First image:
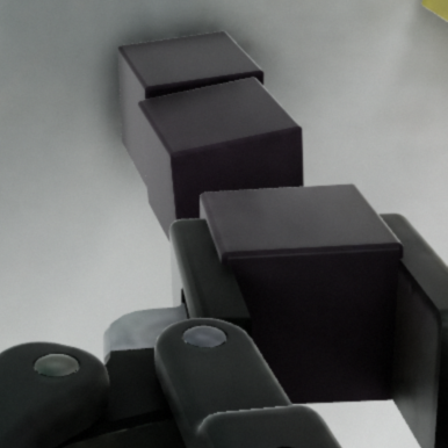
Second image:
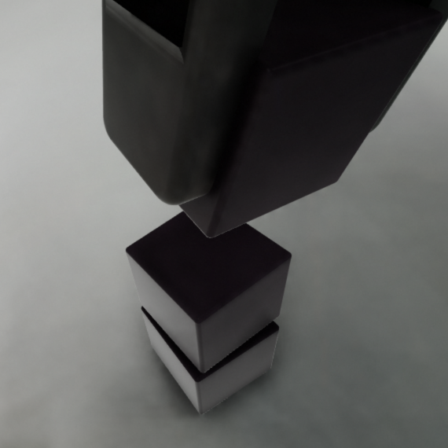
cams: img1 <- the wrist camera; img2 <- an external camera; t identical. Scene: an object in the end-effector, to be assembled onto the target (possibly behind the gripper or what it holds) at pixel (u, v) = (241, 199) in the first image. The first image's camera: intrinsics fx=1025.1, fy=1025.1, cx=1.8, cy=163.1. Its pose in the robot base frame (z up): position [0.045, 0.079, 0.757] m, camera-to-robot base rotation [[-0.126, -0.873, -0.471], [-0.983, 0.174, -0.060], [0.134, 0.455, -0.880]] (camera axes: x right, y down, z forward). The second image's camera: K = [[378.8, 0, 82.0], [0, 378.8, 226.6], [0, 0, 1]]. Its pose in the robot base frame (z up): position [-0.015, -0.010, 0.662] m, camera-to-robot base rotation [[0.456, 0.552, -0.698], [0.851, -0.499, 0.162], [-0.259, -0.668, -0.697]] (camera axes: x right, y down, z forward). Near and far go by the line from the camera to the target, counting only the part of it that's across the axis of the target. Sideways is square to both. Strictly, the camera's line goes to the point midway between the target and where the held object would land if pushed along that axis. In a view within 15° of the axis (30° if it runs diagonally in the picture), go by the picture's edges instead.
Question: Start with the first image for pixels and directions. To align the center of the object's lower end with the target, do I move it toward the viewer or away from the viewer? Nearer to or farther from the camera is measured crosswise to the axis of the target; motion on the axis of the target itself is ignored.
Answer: away
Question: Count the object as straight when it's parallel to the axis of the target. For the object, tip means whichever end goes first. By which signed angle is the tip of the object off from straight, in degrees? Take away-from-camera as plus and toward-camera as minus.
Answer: +13°
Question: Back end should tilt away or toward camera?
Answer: away
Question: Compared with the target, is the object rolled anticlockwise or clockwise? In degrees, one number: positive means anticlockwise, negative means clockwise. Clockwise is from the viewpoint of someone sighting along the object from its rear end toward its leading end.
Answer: -5
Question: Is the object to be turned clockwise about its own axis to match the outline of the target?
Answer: no
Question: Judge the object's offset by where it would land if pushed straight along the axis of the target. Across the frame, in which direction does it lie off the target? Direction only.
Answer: left
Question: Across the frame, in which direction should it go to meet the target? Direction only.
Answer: right
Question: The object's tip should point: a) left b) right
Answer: a
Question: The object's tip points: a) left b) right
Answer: b
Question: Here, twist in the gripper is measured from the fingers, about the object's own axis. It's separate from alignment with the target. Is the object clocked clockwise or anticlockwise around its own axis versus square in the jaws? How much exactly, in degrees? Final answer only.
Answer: 1° anticlockwise
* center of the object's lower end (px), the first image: x=276, y=257
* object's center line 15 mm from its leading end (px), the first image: x=296, y=297
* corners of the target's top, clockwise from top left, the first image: x=170, y=154, x=304, y=126, x=307, y=241, x=181, y=268
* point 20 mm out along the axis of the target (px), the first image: x=279, y=254
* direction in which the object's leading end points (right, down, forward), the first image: [0.05, -0.33, 0.94]
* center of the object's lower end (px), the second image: x=222, y=162
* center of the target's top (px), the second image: x=202, y=250
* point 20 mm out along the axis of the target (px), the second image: x=198, y=182
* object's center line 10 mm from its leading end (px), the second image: x=238, y=111
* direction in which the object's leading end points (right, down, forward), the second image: [0.04, 0.64, 0.77]
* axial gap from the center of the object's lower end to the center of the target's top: 25.1 mm
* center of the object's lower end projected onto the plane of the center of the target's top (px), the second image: x=222, y=253
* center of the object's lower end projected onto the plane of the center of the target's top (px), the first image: x=227, y=186
